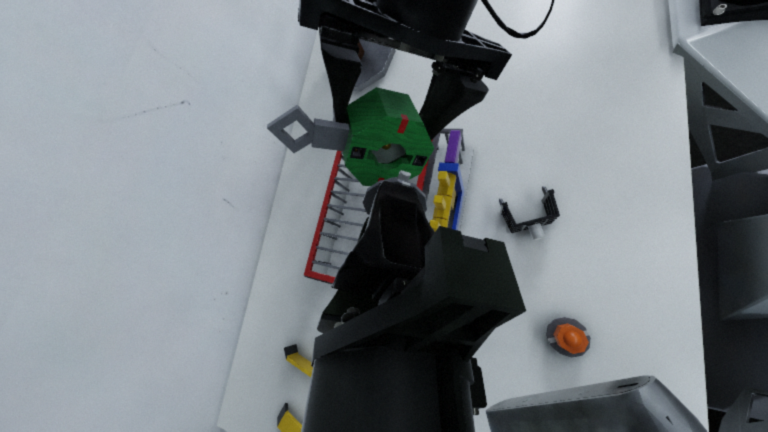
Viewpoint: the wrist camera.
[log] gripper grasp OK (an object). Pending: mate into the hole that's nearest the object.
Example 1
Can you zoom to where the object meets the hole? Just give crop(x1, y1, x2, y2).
crop(330, 120, 450, 240)
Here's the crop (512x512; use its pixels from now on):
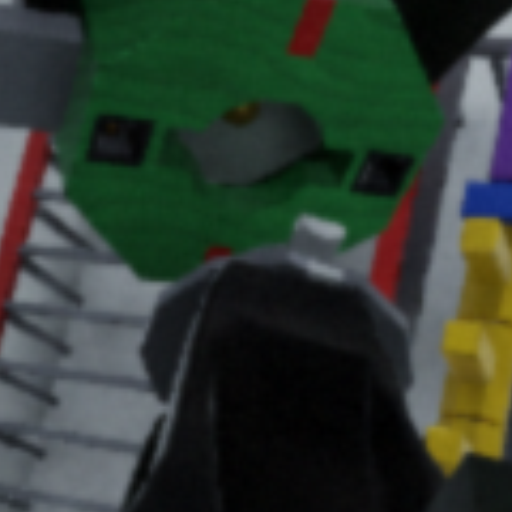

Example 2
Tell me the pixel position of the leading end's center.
(283, 295)

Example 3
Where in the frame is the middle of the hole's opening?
(256, 157)

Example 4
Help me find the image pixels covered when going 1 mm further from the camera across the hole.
4.2

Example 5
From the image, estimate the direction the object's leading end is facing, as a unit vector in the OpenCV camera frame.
[0.10, -0.74, 0.66]

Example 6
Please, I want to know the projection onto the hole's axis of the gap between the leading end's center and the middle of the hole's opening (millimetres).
38

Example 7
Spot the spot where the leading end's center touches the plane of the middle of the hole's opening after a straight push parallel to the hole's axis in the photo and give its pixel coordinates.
(232, 142)

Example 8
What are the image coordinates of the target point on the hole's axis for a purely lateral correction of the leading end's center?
(309, 309)

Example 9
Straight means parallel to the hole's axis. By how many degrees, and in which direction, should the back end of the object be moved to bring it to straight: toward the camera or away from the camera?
9°, away from the camera

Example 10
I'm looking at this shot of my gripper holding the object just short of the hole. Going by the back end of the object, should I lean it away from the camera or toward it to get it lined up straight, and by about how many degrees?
Away from the camera, 9°

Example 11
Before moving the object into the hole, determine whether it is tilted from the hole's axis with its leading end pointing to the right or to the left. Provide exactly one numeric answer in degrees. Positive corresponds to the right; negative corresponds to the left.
+16

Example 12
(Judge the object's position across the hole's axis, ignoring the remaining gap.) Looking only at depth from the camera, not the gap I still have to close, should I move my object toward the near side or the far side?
Toward the far side.

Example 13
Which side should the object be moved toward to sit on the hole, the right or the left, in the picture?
right

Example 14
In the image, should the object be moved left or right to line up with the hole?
Right
